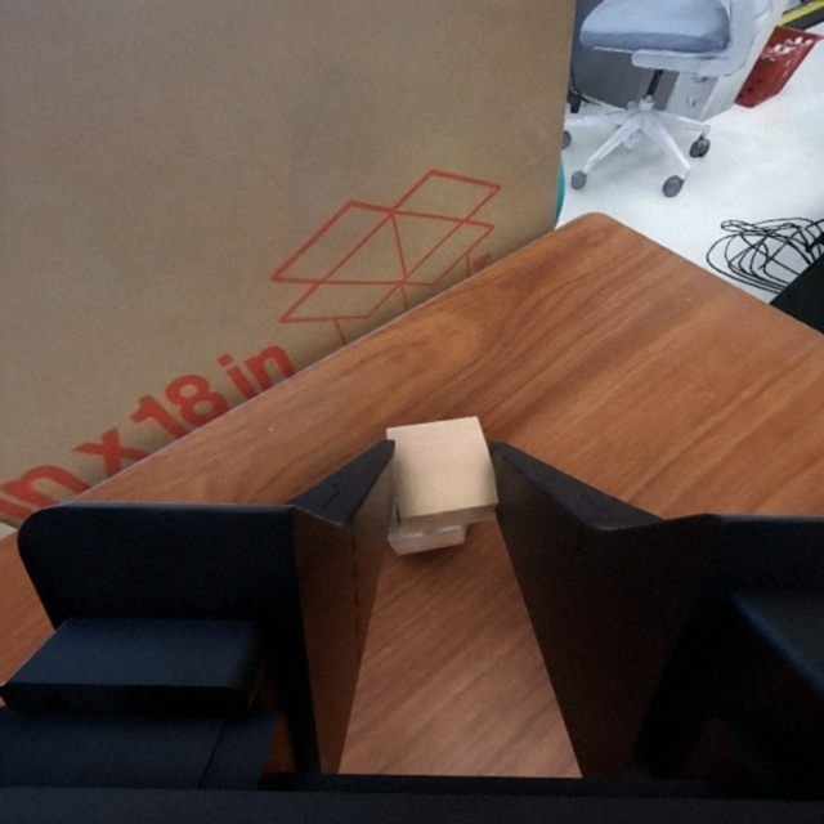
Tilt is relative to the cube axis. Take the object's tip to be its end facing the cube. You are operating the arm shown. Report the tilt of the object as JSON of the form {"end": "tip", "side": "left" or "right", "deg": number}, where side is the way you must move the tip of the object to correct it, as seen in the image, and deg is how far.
{"end": "tip", "side": "right", "deg": 5.0}

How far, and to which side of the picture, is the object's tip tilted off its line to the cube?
5.0° to the left

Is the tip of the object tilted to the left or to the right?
The tip is tilted to the left.

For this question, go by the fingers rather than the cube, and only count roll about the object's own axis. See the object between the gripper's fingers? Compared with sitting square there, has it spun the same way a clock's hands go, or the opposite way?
It has spun the opposite way to a clock's hands, by 10.4°.

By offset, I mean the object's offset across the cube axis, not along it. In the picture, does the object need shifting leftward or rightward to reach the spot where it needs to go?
It needs shifting leftward.

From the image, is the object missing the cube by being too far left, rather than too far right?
No

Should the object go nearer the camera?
No

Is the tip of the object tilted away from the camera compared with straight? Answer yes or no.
no
